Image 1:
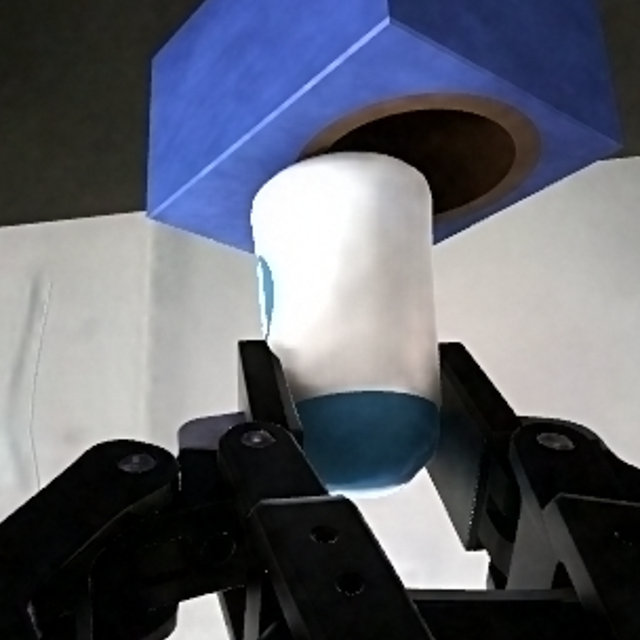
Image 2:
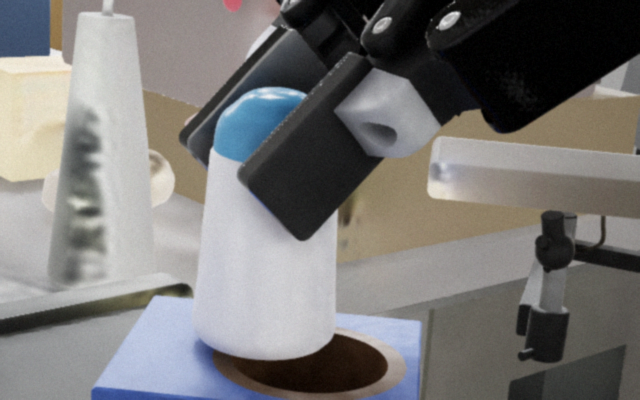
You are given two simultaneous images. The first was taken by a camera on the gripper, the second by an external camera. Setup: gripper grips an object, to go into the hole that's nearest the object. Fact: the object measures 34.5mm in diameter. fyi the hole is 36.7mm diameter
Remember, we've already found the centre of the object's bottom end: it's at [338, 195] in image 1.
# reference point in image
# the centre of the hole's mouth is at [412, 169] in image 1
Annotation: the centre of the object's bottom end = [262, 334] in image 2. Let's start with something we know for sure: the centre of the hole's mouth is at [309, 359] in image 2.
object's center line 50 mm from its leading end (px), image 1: [357, 439]
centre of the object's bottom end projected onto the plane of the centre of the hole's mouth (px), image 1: [338, 186]
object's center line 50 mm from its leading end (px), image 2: [276, 132]

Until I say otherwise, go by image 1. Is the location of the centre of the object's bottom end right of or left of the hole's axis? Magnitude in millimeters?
left, 14.1 mm

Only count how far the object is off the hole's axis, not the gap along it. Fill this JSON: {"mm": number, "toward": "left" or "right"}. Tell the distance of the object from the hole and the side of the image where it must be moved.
{"mm": 14.1, "toward": "right"}

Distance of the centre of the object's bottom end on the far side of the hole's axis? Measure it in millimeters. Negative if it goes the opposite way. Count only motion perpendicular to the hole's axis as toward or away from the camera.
2.8

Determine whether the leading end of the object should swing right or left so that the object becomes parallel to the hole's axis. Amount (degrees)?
right, 1 degree
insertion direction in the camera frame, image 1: [0.04, -0.93, 0.35]
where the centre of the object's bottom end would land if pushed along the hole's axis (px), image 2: [262, 342]
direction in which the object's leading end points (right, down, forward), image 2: [-0.08, 0.95, 0.29]
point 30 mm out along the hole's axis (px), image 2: [318, 237]

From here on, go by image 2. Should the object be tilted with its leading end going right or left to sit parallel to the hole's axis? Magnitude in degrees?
0 degrees

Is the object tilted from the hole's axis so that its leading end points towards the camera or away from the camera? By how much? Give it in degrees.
away, 1 degree
